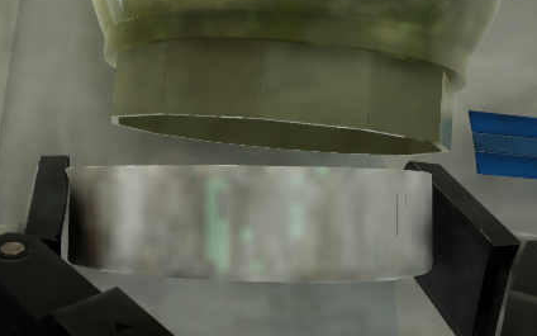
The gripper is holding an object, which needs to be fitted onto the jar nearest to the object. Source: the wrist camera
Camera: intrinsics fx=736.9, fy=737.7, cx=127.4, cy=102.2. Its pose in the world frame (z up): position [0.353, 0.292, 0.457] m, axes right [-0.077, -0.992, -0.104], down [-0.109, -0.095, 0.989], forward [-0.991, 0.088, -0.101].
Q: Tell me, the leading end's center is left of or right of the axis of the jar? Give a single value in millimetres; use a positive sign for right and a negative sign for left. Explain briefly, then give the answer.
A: Leading end at (240, 171), jar at (271, 138)
Gap along the axis ≈ 7.3 mm
Pushed straight on, it lands at (243, 137)
Its miss has a component of 27.4 px left
Scale that way ≈ 4.83 px/mm
Offset = 27.4 / 4.83 = 5.7 mm
Answer: -5.7
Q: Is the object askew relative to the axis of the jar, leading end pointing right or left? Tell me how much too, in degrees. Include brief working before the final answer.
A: Leading end at (240, 171)
10 mm back along its center line: (240, 219)
If it were straight, that would be at (236, 218)
The difference has a component of 4.3 px right
At about 4.8 px/mm, that's 4.3 / 4.8 = 0.9 mm
Its back end leans asin(0.9 / 10) = 5° that way, so its leading end points left
Answer: left, 5°
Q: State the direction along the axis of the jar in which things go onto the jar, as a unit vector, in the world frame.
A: [0.00, 0.00, -1.00]
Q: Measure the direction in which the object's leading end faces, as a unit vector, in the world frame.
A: [-0.02, 0.09, -1.00]
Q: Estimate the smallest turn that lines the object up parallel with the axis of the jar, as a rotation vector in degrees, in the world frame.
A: [-5, -1, 0]
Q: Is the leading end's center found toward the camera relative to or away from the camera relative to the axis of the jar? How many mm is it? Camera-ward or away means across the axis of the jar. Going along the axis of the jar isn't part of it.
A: Hard to tell from this view: somewhere between 7.0 mm toward and 8.0 mm away. A closer look or another angle would help.
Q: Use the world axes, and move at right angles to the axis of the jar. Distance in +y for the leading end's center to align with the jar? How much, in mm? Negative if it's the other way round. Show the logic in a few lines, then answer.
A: Move right ≈ 5.7 mm, along [0.09, -1.00, 0.00]
Move away from the camera ≈ -4.3 mm, along [-1.00, -0.09, 0.00]
y: 5.7 × -1.0 + -4.3 × -0.09 = -5.3 mm
Answer: -5.3
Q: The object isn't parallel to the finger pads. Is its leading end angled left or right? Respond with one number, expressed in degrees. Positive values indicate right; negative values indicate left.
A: 0
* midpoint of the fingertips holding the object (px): (229, 180)
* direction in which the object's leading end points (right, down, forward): [0.02, -0.99, 0.12]
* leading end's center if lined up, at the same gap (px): (268, 173)
